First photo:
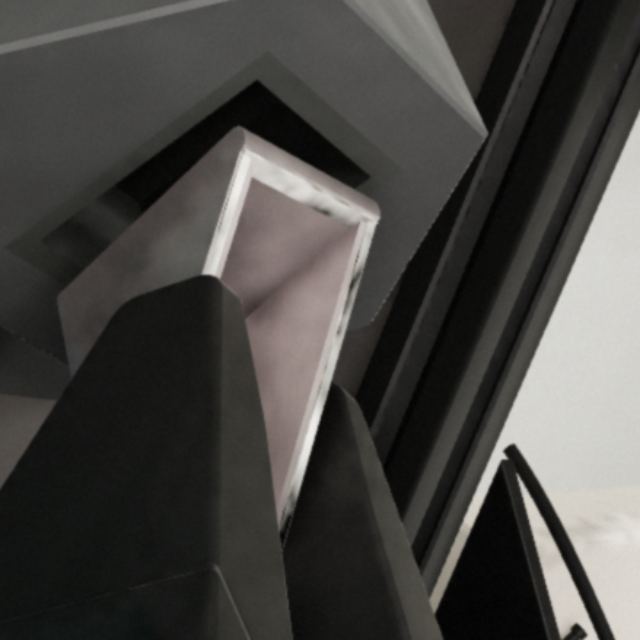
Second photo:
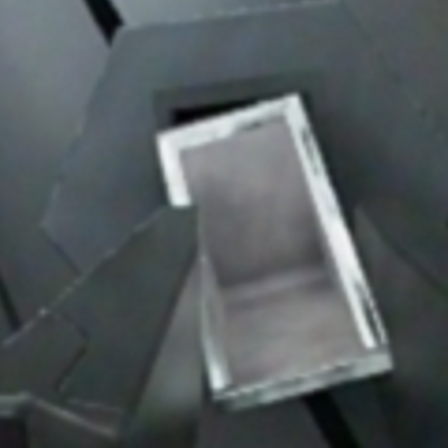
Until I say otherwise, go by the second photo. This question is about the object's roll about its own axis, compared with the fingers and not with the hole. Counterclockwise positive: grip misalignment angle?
+15°
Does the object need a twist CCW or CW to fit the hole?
It needs a 9° twist CW.
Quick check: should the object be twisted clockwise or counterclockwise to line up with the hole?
clockwise
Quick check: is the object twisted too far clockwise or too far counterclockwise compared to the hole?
counterclockwise
